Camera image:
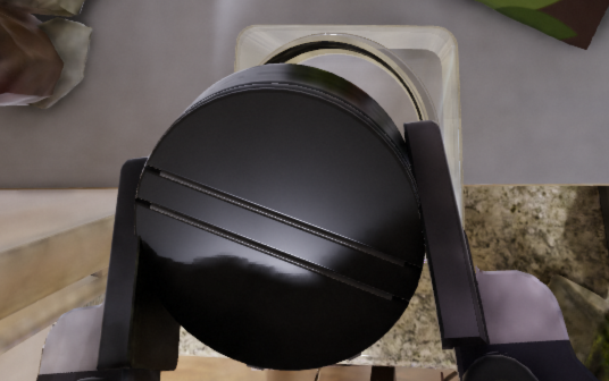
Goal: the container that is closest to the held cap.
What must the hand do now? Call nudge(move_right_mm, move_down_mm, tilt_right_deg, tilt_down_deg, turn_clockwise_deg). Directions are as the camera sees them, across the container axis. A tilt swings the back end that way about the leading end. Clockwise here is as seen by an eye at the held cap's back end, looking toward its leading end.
nudge(7.0, -10.0, -3, -19, 0)
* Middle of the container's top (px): [324, 138]
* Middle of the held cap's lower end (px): [287, 185]
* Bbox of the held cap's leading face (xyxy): [166, 62, 415, 304]
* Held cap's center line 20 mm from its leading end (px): [273, 234]
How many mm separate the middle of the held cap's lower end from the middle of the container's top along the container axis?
Hard to tell when looking along the axis: probably 4 to 19 mm. A side view would settle it.
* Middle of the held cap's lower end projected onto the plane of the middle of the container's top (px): [296, 180]
